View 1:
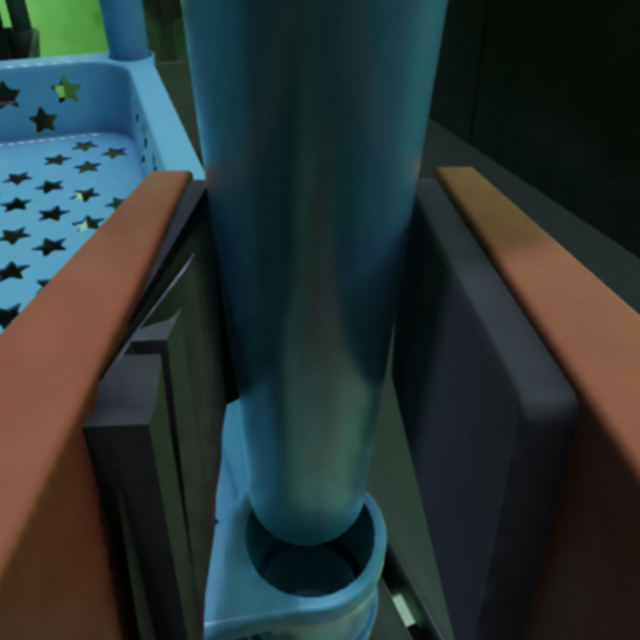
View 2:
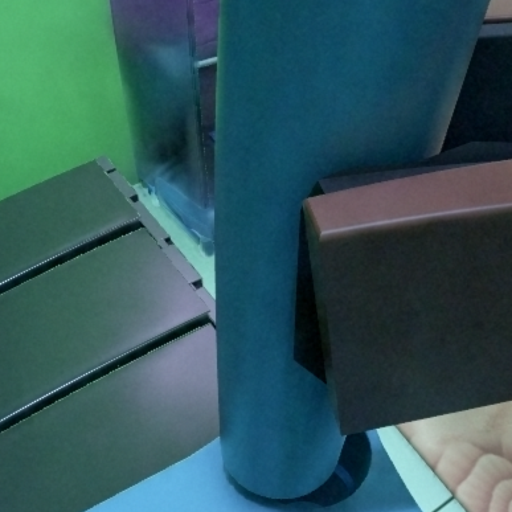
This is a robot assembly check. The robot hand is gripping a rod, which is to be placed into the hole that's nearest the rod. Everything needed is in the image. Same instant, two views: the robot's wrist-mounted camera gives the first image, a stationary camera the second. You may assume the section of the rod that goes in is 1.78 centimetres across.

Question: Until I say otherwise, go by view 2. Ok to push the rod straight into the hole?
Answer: Not yet. Tilt the rod's back end 4 degrees left, pivoting on its leading end. Shift the rod 4.4 mm right and 1.6 mm away from the camera. Then guide it straight in.
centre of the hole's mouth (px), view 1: (310, 530)
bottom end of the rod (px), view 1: (307, 492)
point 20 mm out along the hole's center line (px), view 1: (311, 446)
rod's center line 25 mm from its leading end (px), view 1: (308, 391)
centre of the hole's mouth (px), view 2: (308, 450)
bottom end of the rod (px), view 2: (279, 449)
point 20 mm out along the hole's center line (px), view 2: (314, 370)
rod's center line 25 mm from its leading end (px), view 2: (295, 337)
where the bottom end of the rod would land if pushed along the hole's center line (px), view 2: (279, 458)
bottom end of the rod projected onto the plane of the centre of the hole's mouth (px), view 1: (307, 502)
